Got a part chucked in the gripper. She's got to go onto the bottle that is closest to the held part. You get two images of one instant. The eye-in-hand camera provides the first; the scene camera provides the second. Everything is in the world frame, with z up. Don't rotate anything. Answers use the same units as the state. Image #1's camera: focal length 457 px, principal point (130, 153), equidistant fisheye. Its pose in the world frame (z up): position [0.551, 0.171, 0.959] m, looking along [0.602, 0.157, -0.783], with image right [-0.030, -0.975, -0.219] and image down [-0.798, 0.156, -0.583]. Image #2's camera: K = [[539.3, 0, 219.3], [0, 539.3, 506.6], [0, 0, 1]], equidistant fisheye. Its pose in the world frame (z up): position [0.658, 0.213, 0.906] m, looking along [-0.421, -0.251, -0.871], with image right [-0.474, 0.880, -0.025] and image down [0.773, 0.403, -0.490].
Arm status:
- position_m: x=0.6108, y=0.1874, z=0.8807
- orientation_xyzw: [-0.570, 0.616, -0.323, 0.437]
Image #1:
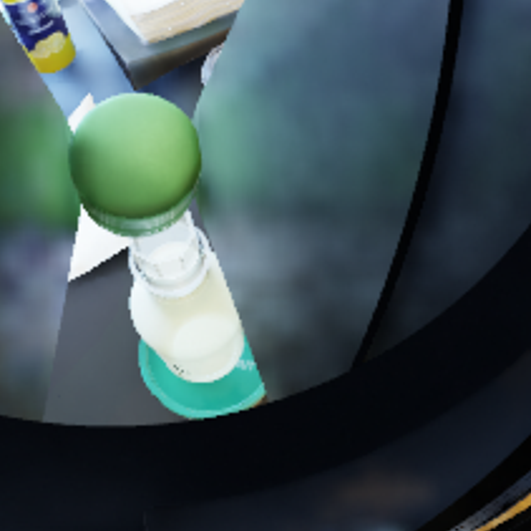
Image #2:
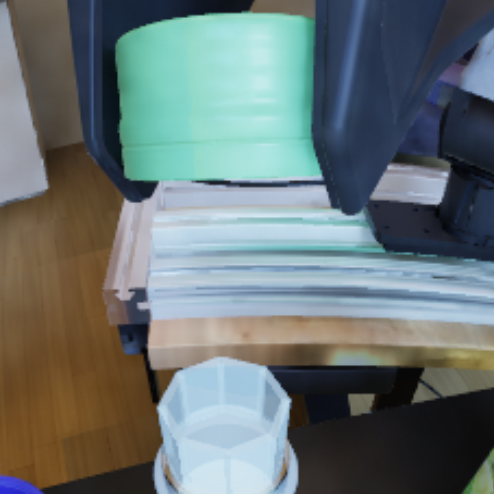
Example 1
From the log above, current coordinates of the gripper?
x=0.6108, y=0.1874, z=0.8807

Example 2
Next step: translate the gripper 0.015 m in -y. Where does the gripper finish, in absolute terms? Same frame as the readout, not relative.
x=0.6108, y=0.1724, z=0.8807
